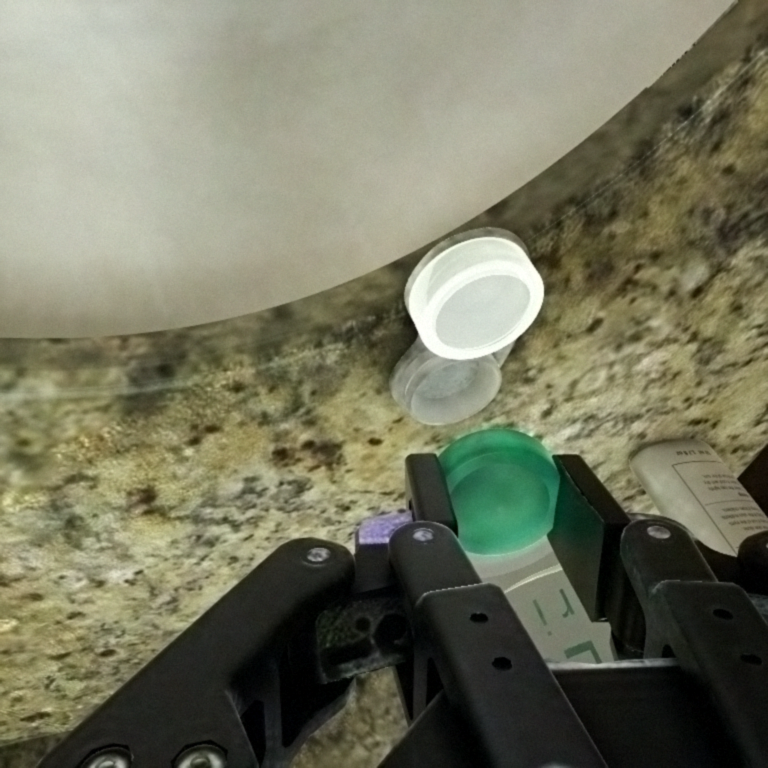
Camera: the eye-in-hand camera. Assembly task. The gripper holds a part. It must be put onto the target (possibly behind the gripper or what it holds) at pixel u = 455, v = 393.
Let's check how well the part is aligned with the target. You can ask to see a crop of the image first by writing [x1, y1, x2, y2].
[320, 320, 580, 580]
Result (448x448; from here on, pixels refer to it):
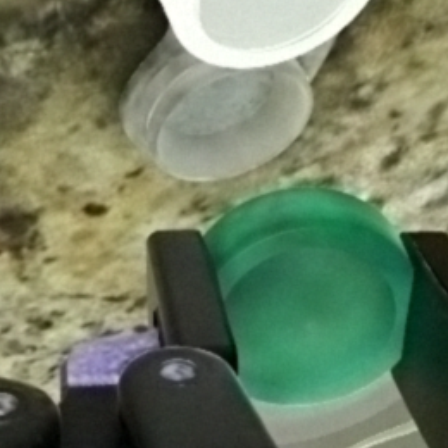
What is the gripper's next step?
Swing the part's tail end 5 degrees right and 25 degrees to the far side, pivoting on its leading end. Move the part 1.2 mm right and 1.4 mm to the far side. Then slide it straight on.
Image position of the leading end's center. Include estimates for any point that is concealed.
(295, 279)
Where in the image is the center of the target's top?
(233, 126)
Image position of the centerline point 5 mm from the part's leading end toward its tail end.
(301, 301)
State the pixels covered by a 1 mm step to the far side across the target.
3.8
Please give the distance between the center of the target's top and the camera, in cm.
19.0 cm
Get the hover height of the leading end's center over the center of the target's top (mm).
29.1 mm
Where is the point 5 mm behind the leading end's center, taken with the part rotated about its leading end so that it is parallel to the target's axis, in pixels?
(309, 309)
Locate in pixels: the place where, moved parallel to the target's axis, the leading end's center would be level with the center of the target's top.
(224, 125)
